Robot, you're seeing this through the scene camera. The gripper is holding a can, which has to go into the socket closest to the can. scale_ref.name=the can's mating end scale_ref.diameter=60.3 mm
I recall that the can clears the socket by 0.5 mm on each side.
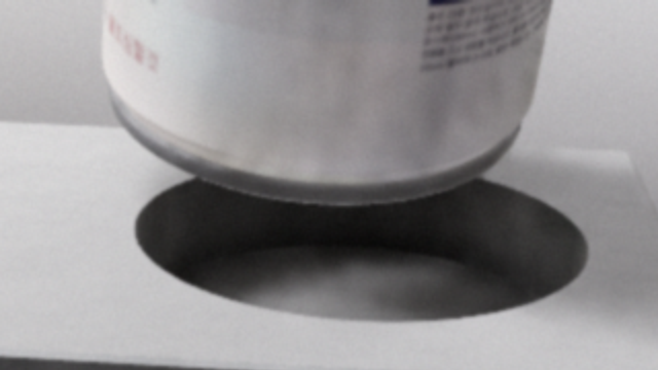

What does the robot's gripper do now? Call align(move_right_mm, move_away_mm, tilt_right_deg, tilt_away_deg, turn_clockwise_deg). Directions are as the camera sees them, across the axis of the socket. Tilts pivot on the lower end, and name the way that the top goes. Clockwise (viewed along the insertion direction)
align(7.4, -16.1, -3, 11, 0)
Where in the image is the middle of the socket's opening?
[359, 231]
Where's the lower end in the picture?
[313, 99]
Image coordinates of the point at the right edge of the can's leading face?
[520, 118]
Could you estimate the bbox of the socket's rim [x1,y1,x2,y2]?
[136, 160, 587, 321]
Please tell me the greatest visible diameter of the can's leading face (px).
413
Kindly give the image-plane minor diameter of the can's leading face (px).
193
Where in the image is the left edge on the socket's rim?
[136, 219]
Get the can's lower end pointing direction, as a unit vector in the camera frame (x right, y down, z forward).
[-0.04, 0.80, 0.60]
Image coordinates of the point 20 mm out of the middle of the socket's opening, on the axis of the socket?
[368, 88]
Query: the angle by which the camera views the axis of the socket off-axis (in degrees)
69
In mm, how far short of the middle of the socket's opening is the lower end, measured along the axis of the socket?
13.4 mm
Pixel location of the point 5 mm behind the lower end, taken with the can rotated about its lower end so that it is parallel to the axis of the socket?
[315, 65]
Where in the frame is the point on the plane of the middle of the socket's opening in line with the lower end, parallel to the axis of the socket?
[308, 189]
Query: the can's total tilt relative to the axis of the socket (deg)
12
